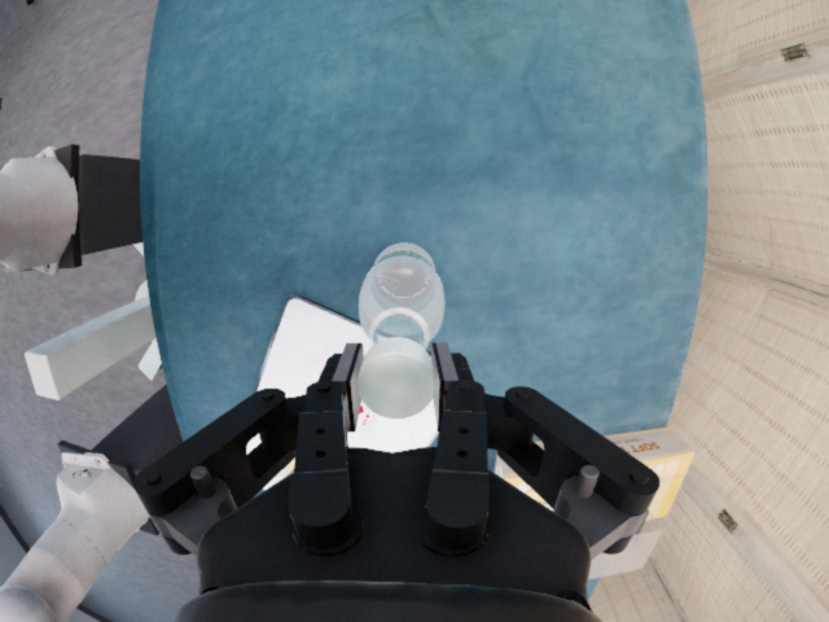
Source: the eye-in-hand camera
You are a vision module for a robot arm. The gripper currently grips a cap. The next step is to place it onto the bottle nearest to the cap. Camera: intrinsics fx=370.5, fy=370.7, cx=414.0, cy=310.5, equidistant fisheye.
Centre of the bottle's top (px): (398, 349)
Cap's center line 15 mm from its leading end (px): (396, 386)
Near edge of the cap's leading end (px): (399, 336)
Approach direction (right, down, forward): [-0.02, -0.27, 0.96]
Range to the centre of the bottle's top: 17.4 cm
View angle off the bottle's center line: 22°
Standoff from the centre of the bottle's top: 13.9 mm
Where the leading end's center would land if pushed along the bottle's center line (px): (398, 356)

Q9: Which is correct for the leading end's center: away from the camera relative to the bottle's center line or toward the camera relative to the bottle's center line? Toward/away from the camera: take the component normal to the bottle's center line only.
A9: Away

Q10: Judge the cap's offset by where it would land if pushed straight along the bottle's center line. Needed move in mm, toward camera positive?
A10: 3.7 mm

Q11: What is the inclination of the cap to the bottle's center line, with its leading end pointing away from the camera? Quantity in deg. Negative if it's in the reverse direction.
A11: -3
